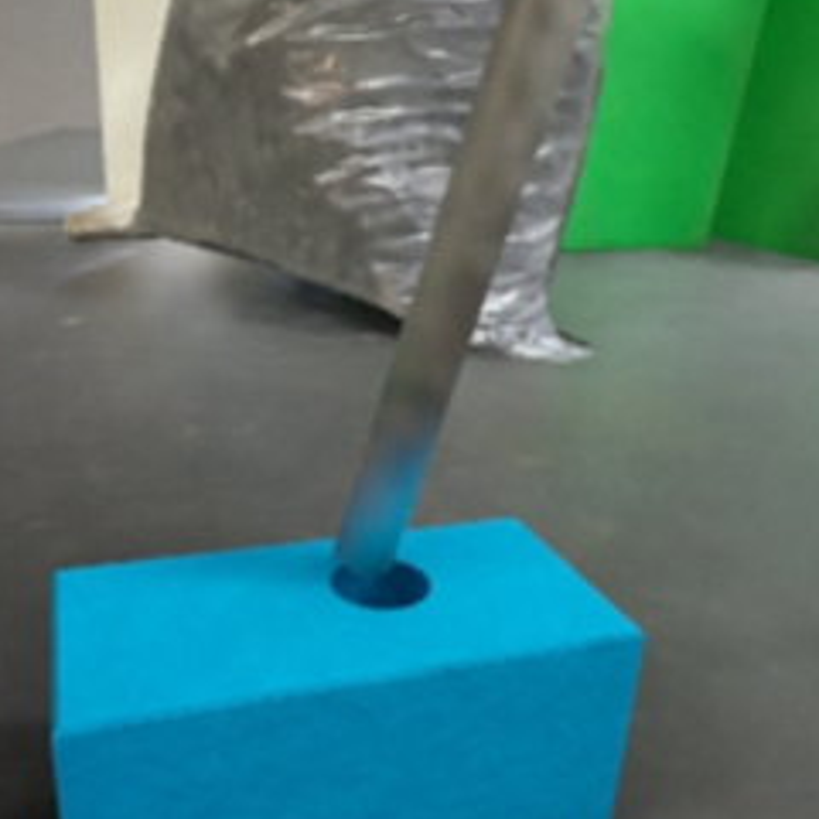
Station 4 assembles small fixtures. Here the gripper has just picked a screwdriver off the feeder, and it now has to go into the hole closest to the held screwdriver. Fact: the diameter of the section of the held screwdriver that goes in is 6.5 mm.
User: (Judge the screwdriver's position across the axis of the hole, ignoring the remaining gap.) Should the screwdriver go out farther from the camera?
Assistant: No

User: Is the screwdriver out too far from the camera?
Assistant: Yes

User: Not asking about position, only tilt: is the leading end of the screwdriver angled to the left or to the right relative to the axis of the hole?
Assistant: Left

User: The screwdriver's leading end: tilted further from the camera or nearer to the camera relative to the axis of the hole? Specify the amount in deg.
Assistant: 4 deg further

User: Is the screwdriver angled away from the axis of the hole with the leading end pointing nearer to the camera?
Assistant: No
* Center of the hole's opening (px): (380, 582)
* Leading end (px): (361, 560)
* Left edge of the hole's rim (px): (328, 579)
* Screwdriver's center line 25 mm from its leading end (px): (431, 347)
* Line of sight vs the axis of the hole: 60 deg
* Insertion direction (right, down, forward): [-0.03, 0.93, 0.37]
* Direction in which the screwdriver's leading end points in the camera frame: [-0.26, 0.86, 0.43]

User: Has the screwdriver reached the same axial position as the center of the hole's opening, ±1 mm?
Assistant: Yes
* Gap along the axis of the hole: 1 mm
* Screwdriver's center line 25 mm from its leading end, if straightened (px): (371, 333)
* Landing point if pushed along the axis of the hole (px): (361, 567)
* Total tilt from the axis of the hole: 14 deg
